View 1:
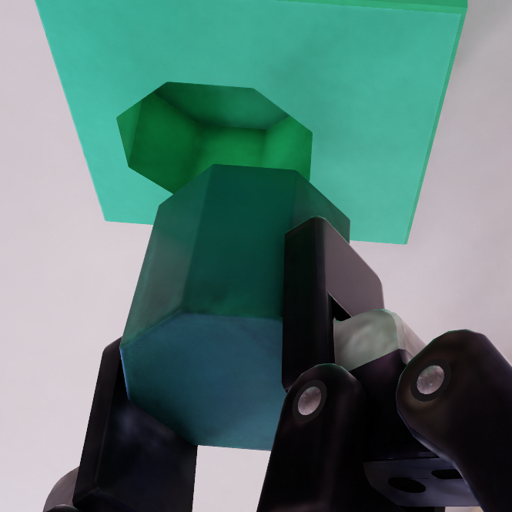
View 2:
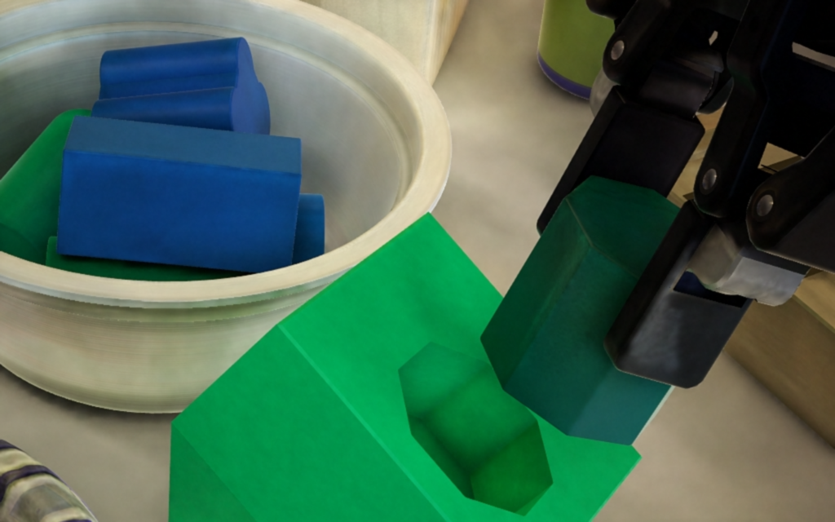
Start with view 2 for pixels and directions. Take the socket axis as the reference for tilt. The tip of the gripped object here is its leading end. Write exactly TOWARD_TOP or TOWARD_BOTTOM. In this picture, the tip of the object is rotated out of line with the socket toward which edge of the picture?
TOWARD_BOTTOM

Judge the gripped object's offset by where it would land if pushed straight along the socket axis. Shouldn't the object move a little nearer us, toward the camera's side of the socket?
Yes

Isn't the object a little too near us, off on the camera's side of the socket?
No
